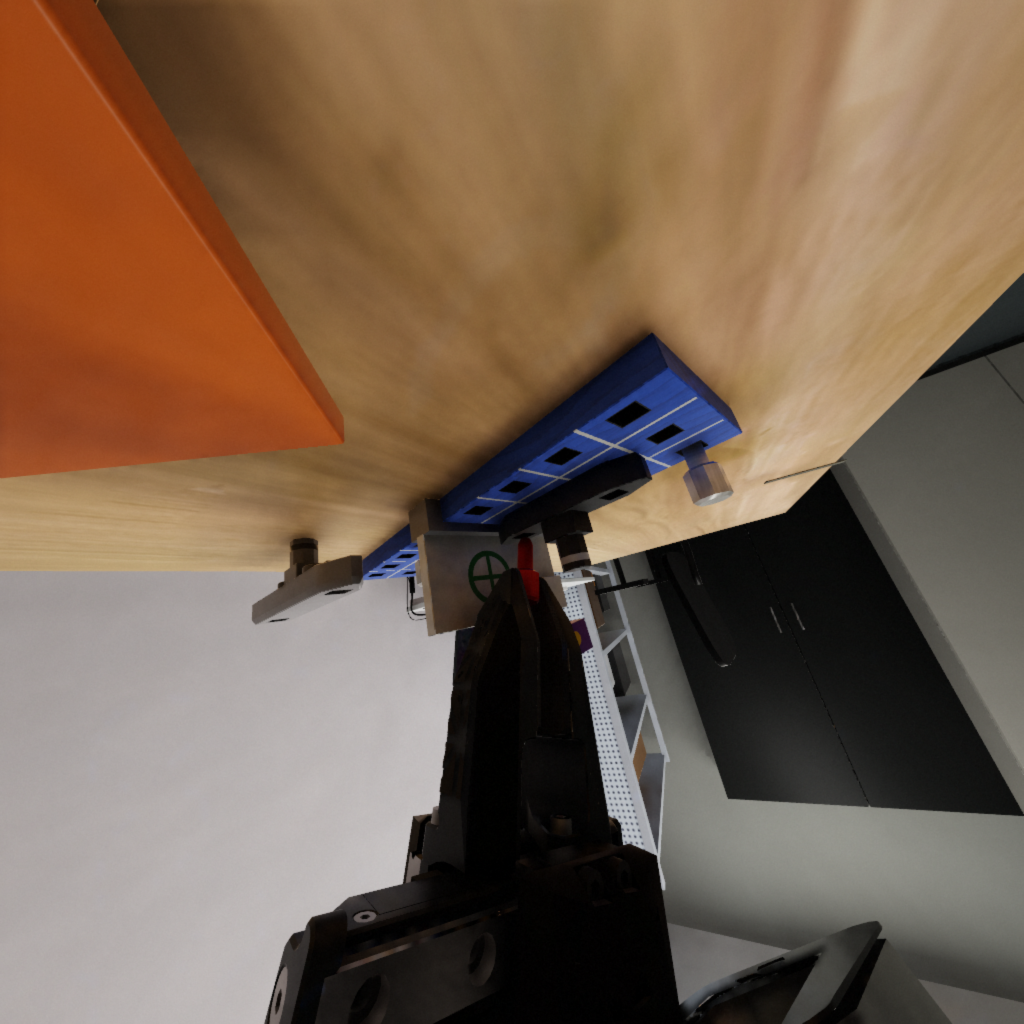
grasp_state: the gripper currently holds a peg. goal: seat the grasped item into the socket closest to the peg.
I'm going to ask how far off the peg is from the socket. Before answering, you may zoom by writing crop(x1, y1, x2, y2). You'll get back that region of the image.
crop(470, 530, 570, 630)
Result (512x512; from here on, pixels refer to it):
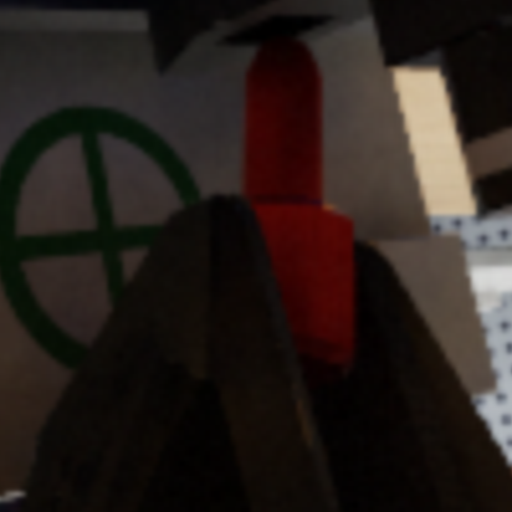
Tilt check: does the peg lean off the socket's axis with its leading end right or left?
right
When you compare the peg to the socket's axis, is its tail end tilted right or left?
left
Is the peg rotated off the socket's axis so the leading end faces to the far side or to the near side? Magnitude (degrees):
far side, 16 degrees
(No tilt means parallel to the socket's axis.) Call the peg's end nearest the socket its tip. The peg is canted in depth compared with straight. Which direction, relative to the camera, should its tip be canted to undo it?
Toward the camera
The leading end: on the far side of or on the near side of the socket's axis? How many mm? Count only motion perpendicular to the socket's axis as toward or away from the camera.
0 mm
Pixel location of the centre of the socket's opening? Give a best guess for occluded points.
(275, 30)
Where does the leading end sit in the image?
(284, 46)
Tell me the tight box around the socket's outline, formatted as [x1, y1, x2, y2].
[211, 14, 339, 44]
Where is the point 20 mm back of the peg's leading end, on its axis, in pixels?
(281, 280)
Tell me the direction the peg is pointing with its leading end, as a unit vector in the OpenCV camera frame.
[0.03, -0.84, 0.54]
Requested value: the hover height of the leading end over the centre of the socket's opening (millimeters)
2 mm
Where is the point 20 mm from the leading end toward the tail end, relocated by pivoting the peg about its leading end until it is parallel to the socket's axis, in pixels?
(338, 289)
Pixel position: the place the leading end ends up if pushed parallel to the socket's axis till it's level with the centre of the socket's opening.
(279, 28)
